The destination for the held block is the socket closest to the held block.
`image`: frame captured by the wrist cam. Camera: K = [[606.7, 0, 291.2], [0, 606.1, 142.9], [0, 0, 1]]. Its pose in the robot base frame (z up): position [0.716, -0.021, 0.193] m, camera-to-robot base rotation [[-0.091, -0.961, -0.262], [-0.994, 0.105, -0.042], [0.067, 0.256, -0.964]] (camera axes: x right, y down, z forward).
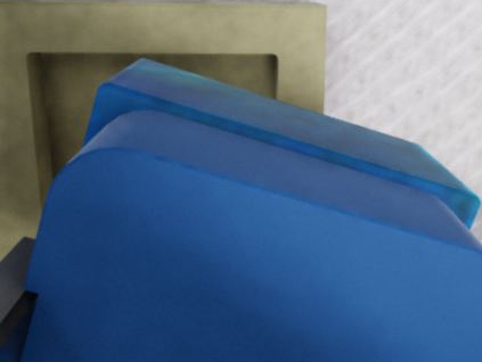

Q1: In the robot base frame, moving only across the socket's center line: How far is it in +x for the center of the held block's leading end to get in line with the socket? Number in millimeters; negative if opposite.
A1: 6.9
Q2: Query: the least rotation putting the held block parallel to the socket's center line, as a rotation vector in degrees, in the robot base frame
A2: [0, -1, 0]
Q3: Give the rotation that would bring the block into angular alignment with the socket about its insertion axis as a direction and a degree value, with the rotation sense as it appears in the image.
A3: anticlockwise 18 deg
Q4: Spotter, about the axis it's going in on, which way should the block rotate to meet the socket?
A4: Counterclockwise
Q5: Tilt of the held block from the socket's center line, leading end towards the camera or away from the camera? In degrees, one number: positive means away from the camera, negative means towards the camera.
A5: 1
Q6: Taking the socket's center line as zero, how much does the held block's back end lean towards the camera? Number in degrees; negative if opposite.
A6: 1
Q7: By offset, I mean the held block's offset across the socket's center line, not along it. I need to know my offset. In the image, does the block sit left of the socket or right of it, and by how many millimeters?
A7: Right of it, 23.6 mm
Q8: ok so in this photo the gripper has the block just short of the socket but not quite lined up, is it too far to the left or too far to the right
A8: too far to the right
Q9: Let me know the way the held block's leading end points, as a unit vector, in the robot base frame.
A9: [-0.01, 0.01, -1.00]
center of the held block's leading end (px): [241, 237]
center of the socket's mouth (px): [159, 171]
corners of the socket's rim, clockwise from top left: [25, 52], [278, 53], [276, 277], [48, 281]
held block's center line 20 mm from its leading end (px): [241, 277]
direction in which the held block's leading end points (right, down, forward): [-0.07, -0.24, 0.97]
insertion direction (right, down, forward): [-0.07, -0.26, 0.96]
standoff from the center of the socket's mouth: 35.1 mm
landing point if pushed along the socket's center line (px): [243, 186]
